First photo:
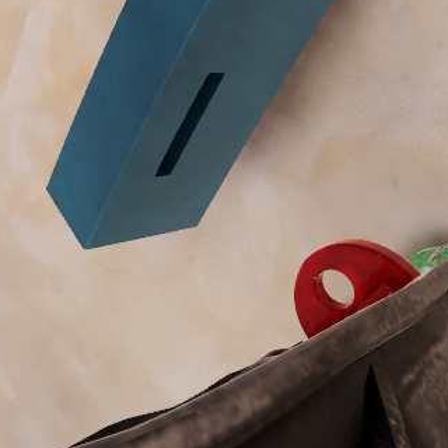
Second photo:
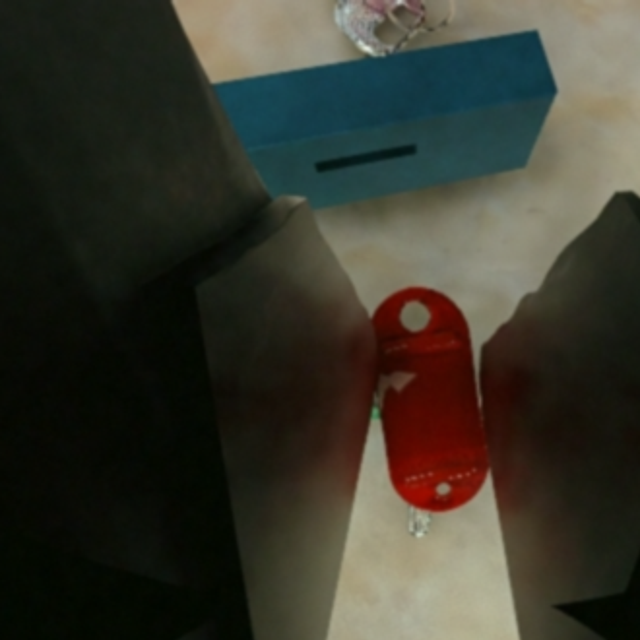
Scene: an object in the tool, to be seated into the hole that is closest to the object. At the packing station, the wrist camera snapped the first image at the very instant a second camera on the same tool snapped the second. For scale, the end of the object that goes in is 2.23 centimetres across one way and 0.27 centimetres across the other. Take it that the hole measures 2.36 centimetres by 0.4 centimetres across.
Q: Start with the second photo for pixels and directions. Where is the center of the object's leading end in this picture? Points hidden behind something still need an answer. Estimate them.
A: [410, 287]
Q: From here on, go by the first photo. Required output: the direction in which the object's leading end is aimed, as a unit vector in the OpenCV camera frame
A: [-0.71, -0.68, 0.19]
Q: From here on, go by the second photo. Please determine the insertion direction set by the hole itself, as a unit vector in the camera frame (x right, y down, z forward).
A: [-0.25, -0.95, 0.17]
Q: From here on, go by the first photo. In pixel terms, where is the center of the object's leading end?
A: [308, 256]
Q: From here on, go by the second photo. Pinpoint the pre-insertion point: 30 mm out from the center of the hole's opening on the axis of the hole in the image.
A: [396, 279]
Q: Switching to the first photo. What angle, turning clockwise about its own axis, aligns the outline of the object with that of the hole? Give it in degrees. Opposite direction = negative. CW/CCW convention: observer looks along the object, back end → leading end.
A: +2
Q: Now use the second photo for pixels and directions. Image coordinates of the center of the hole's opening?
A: [366, 158]
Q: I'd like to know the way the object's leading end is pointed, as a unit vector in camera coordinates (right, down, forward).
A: [-0.16, -0.99, -0.02]
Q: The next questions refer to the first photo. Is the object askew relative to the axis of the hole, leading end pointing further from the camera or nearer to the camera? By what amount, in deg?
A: 11 degrees nearer
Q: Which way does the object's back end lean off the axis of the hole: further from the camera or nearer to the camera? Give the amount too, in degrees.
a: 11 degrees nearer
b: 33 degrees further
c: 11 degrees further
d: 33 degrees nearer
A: c
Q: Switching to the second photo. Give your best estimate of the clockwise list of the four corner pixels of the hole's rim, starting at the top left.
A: [313, 162], [416, 143], [416, 153], [317, 172]
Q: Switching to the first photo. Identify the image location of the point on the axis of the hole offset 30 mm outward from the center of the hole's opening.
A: [294, 252]
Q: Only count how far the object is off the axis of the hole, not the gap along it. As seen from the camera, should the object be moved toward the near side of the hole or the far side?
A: far
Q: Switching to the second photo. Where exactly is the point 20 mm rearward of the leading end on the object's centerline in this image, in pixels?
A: [424, 378]
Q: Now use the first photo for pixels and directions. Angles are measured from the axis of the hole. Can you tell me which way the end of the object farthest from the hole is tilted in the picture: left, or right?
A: Right
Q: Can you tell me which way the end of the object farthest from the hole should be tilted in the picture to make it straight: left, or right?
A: Left
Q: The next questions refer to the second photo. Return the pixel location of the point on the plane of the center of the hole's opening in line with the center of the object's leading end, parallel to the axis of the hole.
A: [376, 153]
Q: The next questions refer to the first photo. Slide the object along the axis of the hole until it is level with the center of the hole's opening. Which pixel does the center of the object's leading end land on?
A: [188, 116]
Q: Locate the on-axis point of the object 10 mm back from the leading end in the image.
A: [355, 304]
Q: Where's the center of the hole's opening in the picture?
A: [188, 126]
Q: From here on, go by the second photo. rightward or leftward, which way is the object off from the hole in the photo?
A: rightward
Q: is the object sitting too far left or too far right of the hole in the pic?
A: too far right
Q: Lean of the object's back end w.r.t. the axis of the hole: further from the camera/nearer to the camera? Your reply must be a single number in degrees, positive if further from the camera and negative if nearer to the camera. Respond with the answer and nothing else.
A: +11
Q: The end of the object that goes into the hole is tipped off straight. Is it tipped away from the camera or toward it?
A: toward
